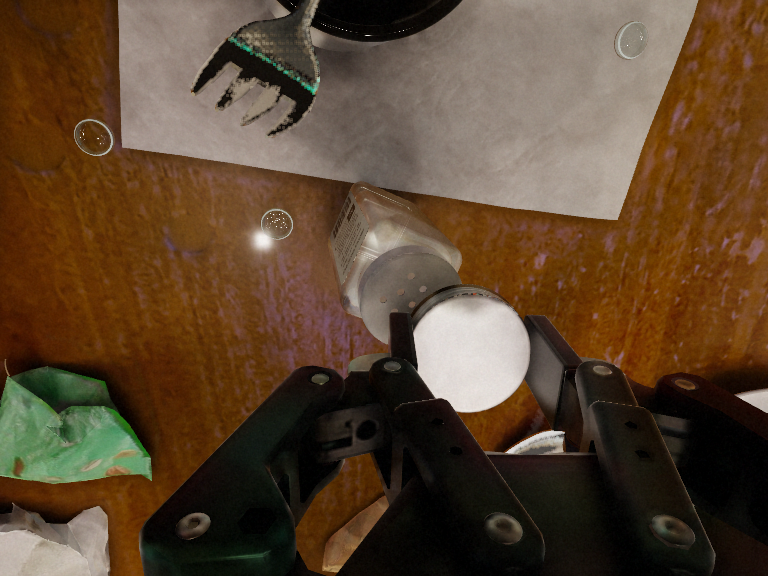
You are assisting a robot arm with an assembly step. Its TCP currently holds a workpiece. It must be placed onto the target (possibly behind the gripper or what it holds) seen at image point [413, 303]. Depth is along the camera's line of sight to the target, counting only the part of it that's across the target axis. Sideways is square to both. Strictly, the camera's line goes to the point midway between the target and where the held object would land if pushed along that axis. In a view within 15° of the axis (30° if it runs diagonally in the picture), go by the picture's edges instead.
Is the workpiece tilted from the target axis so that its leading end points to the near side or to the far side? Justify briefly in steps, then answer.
If it were straight, the workpiece would be seen about 36° from end-on
It's seen about 19° from end-on
Its rear end leans 36 - 19 = 17° to the near side, so its leading end points to the far side
Answer: far side
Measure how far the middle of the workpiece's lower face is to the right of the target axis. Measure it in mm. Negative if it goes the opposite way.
8.2
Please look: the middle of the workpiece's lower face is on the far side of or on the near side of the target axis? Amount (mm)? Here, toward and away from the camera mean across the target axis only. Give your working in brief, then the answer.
Leading end at (462, 343), target at (413, 303)
Gap along the axis ≈ 17.6 mm
Pushed straight on, it lands at (448, 321)
Its miss has a component of 33.2 px to the far side
Scale that way ≈ 2.24 px/mm
Offset = 33.2 / 2.24 = 14.8 mm
Answer: far side, 14.8 mm
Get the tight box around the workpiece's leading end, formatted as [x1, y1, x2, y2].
[402, 283, 523, 401]
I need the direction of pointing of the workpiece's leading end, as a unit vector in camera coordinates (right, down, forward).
[-0.02, -0.17, 0.99]
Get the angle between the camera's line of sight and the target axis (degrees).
29°
